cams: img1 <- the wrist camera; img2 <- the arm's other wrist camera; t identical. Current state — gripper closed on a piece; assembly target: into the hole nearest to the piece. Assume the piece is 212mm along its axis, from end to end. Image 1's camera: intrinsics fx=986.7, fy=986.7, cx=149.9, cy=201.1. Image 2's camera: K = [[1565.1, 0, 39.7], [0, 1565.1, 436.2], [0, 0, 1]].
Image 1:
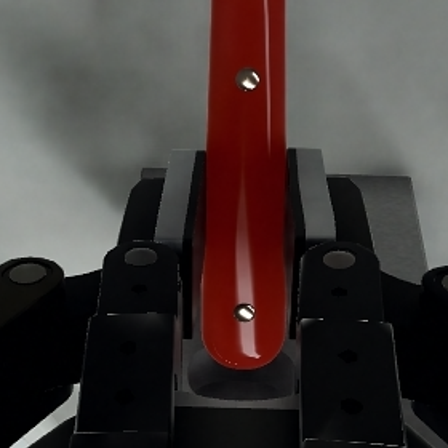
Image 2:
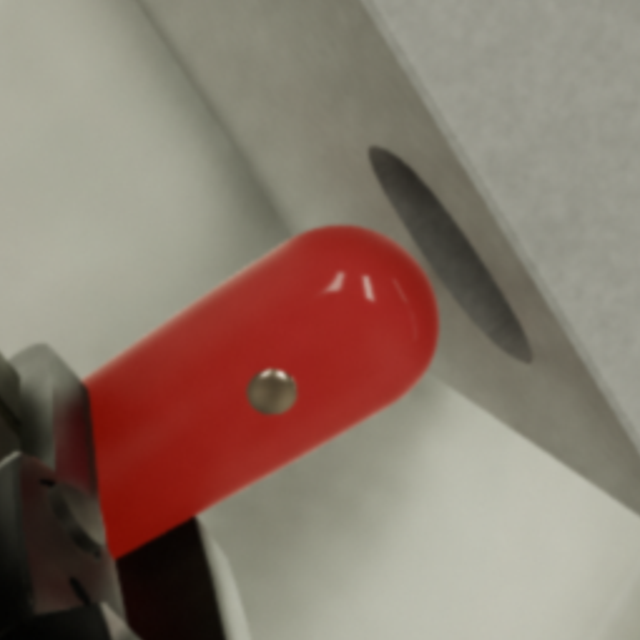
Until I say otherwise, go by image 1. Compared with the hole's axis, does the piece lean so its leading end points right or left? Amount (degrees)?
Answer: 2 degrees right

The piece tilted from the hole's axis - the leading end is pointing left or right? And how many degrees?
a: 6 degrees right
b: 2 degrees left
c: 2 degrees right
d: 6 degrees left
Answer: c

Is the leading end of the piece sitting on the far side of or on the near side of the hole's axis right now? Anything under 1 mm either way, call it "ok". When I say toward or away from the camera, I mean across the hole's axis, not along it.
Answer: ok

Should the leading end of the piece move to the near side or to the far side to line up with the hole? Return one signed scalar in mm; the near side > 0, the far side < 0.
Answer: 0.5

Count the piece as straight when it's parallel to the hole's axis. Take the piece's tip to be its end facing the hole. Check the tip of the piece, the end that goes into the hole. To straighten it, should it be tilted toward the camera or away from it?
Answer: Away from it

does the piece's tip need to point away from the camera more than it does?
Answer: yes
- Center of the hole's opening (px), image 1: [241, 373]
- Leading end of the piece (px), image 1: [242, 364]
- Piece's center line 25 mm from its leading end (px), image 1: [244, 263]
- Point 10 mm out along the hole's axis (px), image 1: [243, 343]
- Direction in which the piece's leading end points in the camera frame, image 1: [0.02, 0.92, 0.39]
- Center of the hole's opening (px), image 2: [449, 255]
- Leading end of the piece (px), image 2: [423, 271]
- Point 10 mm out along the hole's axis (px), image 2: [359, 322]
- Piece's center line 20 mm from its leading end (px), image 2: [239, 384]
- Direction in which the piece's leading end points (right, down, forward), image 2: [0.79, -0.50, -0.35]
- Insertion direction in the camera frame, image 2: [0.80, -0.59, -0.07]
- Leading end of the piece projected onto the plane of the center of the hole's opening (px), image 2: [447, 254]
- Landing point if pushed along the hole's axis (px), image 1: [242, 372]
